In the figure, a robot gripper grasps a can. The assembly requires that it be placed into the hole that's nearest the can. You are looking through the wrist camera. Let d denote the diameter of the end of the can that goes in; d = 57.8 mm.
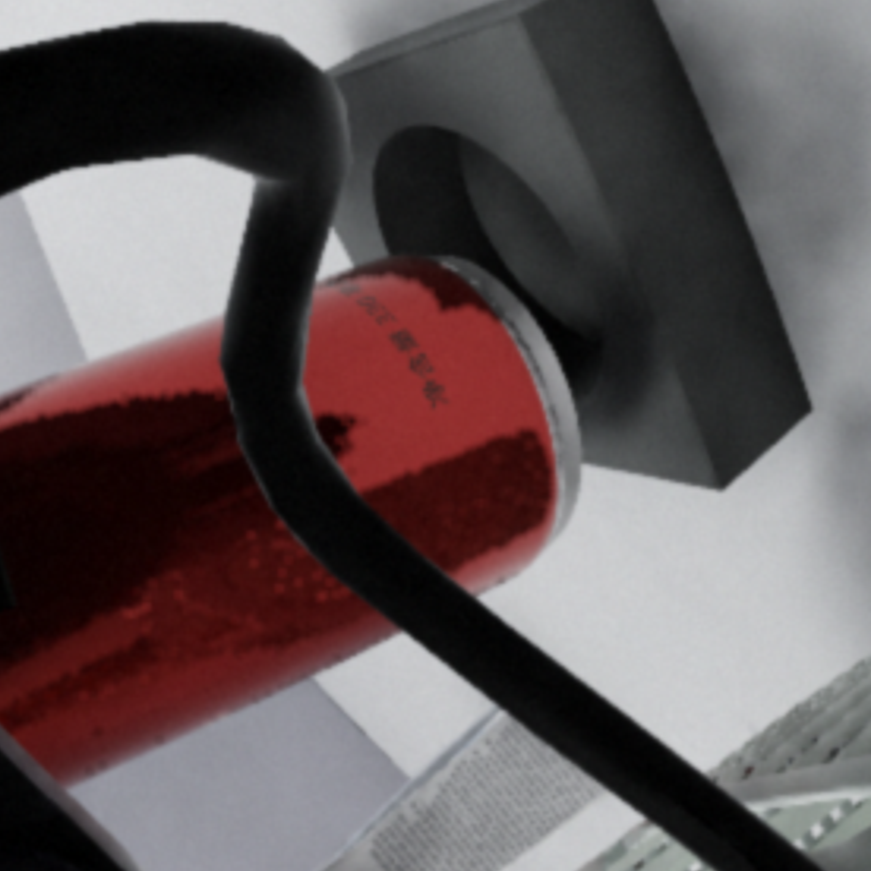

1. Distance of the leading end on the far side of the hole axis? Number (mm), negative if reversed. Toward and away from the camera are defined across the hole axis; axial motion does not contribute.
-11.1

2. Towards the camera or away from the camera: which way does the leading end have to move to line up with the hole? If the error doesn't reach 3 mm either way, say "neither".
away
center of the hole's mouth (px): (481, 272)
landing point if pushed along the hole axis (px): (567, 341)

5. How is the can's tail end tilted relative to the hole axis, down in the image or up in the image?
up

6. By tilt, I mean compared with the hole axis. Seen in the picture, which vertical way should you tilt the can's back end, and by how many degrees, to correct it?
Down, 12°

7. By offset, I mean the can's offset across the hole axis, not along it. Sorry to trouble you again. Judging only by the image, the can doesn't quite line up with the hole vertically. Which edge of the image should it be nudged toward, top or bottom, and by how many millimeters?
Top, 19.2 mm

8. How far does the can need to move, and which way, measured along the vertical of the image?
19.2 mm toward the top
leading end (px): (482, 403)
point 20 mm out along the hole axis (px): (401, 326)
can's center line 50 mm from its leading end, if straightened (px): (251, 572)
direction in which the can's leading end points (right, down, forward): [0.87, -0.38, 0.31]

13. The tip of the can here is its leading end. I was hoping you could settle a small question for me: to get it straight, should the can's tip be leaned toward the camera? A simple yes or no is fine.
Yes

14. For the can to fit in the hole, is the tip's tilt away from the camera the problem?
Yes
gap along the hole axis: 21.1 mm
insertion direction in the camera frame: [0.79, -0.58, 0.22]
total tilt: 13 degrees
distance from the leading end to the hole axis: 22.2 mm
